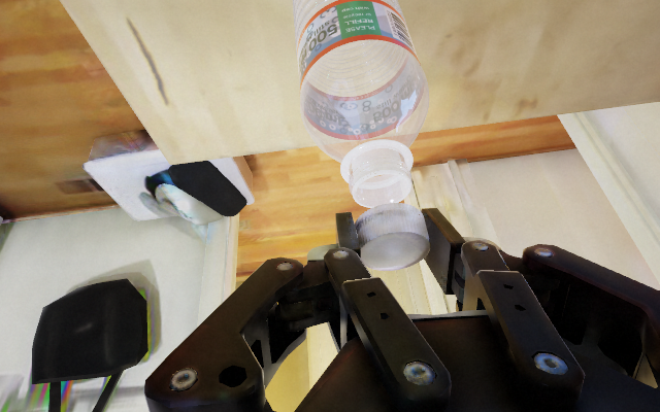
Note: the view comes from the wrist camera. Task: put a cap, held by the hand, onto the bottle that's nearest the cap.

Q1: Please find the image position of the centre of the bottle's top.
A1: (381, 191)
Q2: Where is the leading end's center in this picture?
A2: (388, 224)
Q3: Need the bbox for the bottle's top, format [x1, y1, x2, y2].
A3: [352, 172, 411, 208]
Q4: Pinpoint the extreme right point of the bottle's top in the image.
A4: (411, 185)
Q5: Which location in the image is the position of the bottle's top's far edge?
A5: (385, 207)
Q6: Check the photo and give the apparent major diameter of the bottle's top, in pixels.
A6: 60
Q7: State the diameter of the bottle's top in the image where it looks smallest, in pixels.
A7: 34
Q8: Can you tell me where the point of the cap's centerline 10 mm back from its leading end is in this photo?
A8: (392, 243)
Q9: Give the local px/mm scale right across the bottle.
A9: 2.4
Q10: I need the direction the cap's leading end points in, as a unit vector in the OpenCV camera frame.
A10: [-0.07, -0.77, 0.64]
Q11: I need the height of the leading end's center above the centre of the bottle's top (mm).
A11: 9
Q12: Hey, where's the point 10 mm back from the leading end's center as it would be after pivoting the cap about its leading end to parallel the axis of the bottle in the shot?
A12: (392, 244)
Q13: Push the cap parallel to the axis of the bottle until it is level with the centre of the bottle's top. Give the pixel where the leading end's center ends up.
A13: (384, 207)
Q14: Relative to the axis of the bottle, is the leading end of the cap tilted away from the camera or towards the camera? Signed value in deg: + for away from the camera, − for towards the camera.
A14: 5
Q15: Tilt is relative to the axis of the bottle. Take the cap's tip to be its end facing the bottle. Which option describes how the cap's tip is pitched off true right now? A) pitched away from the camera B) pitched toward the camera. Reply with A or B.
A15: A
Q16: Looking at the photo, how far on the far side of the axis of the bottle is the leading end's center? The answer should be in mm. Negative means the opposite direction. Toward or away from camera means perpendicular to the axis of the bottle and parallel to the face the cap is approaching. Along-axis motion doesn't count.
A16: 12
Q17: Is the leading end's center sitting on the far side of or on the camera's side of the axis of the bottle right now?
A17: Far side
